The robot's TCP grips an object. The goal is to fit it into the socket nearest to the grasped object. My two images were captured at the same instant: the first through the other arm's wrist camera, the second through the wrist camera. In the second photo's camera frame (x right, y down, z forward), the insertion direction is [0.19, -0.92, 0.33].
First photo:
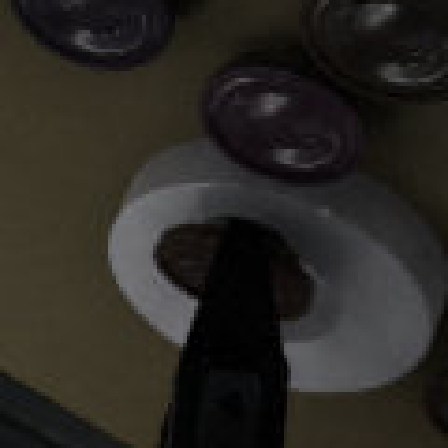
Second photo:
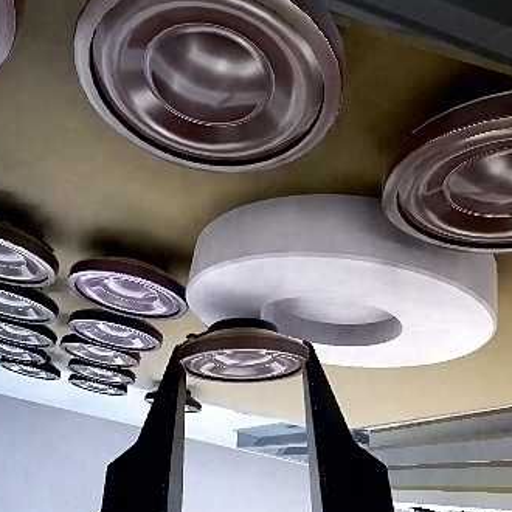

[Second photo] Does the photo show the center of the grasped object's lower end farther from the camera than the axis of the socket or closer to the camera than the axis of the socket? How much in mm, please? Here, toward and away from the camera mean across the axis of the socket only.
6.7 mm farther

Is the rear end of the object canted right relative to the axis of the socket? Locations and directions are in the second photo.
yes

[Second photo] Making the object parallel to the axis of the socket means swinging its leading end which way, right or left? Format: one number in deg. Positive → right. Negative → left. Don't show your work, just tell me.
+10
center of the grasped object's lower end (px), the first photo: [248, 237]
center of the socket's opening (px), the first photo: [264, 294]
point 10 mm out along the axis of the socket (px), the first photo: [249, 331]
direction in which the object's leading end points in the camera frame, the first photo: [0.41, -0.87, 0.28]
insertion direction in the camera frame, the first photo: [0.42, -0.79, 0.44]
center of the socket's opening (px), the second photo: [328, 323]
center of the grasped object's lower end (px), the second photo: [242, 328]
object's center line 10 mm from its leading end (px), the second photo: [243, 366]
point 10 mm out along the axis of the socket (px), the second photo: [324, 364]
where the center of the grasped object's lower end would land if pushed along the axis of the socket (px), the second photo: [243, 320]
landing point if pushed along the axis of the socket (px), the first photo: [251, 229]

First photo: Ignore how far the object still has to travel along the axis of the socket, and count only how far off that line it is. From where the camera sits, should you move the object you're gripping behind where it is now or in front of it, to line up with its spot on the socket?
Behind

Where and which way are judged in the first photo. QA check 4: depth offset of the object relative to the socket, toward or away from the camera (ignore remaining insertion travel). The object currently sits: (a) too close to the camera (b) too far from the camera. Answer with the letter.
a
